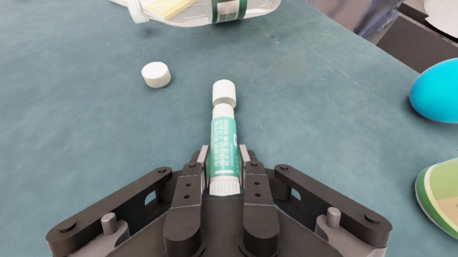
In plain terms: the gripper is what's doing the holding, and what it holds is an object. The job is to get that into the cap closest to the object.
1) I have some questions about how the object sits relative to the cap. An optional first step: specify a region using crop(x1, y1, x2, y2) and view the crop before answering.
crop(170, 60, 290, 180)
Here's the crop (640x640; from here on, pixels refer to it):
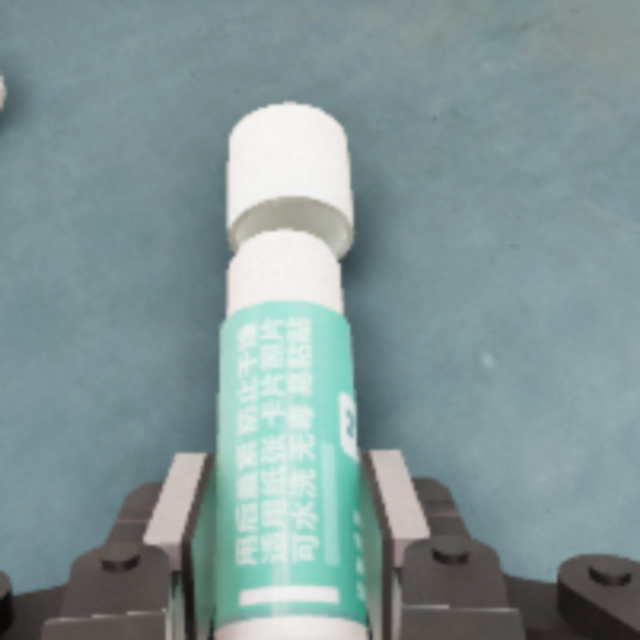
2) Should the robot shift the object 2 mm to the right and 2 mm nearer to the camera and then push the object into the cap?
Not yet. That move goes the wrong way. Swing the object's tail end 2.4° nearer to the camera, pivoting on its leading end. Shift the object 2 mm to the right and 2 mm further from the camera. Then slide it straight in.
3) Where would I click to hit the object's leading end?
[284, 258]
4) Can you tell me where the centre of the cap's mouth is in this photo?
[291, 237]
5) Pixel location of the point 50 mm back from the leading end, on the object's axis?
[288, 503]
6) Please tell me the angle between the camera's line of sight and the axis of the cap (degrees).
51.5°
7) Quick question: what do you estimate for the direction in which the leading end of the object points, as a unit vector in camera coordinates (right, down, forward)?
[-0.03, -0.88, 0.47]
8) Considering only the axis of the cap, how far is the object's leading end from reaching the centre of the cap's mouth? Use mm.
7 mm
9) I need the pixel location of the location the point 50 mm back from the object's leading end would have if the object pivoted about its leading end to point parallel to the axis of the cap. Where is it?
[291, 498]
